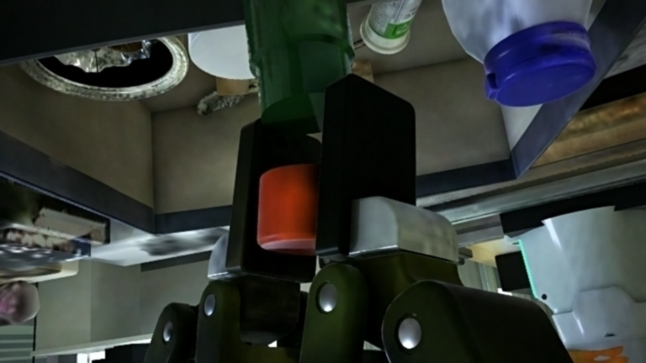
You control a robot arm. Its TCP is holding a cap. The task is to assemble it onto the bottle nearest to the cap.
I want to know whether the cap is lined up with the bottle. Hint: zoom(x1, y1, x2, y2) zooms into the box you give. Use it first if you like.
zoom(210, 60, 410, 260)
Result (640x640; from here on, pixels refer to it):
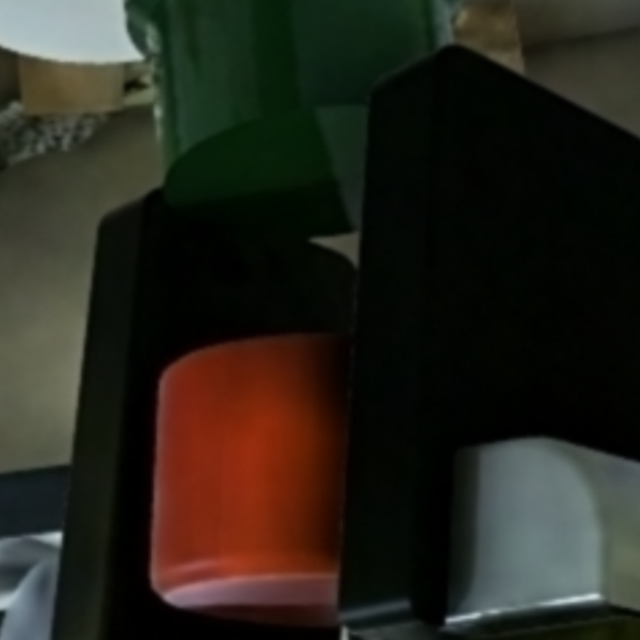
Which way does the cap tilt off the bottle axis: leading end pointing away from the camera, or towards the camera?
towards
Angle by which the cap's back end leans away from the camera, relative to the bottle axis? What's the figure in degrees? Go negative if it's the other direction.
2
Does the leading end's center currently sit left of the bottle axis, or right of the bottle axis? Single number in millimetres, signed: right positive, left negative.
0
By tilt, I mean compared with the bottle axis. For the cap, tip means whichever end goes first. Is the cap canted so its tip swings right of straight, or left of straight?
Right
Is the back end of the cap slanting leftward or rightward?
It slants leftward.
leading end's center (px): [345, 387]
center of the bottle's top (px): [318, 179]
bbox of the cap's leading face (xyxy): [159, 331, 530, 433]
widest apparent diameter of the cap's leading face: 371 px
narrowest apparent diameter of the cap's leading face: 102 px
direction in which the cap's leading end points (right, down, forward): [0.02, -0.96, 0.27]
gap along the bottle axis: 16 mm
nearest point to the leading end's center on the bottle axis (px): [343, 389]
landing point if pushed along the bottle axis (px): [319, 176]
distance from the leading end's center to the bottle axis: 0 mm
